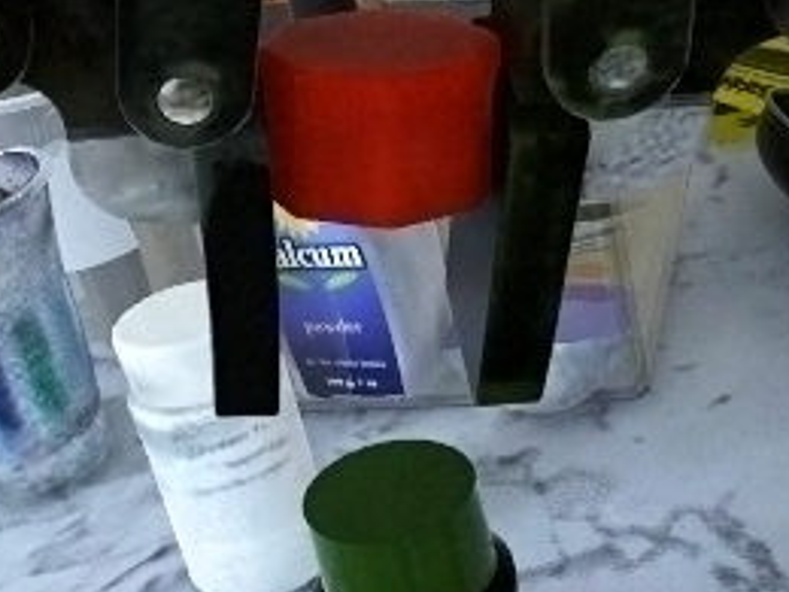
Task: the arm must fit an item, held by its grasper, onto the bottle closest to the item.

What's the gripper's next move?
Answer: Swing the item's top 13.3 deg to the left and 3.0 deg further from the camera, pivoting on its bottom. Move the item 7.3 mm to the left and 1.2 mm further from the camera. Then slide it straight on.
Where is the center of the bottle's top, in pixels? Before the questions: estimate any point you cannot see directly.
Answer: (387, 489)
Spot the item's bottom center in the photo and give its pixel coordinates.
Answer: (375, 179)
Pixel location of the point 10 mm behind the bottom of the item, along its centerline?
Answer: (376, 84)
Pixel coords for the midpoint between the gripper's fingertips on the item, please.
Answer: (368, 347)
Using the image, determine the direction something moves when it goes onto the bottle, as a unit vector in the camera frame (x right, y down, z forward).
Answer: [0.29, 0.88, 0.39]
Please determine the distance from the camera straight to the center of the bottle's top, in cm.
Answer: 15.2 cm
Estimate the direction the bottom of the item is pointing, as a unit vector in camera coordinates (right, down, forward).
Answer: [0.06, 0.89, 0.45]
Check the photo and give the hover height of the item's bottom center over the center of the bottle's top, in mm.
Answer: 37.1 mm
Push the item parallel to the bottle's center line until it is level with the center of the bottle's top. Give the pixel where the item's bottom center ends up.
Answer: (452, 479)
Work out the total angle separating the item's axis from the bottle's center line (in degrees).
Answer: 13.6 deg
